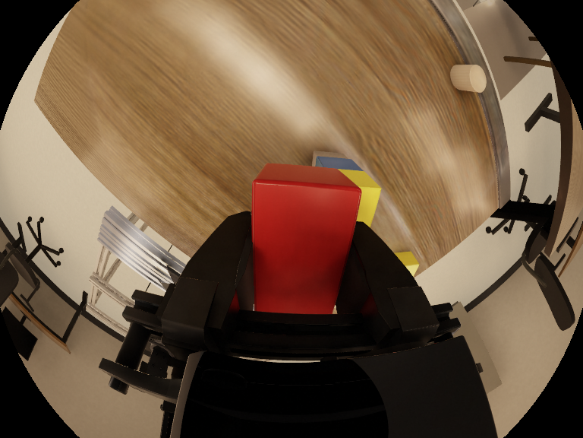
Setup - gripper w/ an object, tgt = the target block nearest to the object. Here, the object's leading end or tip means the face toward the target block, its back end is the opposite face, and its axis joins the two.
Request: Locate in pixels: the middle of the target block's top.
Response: (348, 231)

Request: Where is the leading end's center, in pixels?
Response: (296, 232)

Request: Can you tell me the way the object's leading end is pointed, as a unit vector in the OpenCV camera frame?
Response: [-0.01, -0.40, 0.92]

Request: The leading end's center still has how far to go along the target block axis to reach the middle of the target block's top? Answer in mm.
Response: 23.9 mm

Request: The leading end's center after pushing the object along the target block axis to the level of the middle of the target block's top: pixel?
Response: (293, 206)

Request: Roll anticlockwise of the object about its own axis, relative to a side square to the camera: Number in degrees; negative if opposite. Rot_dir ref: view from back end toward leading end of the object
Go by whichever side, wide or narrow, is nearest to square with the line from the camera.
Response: -8

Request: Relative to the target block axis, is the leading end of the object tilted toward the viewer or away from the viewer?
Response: Away

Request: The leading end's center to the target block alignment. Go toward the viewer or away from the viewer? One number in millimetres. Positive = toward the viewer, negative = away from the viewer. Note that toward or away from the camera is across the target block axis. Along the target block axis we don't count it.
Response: -28.4

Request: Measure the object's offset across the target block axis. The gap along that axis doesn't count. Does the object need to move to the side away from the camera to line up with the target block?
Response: Yes
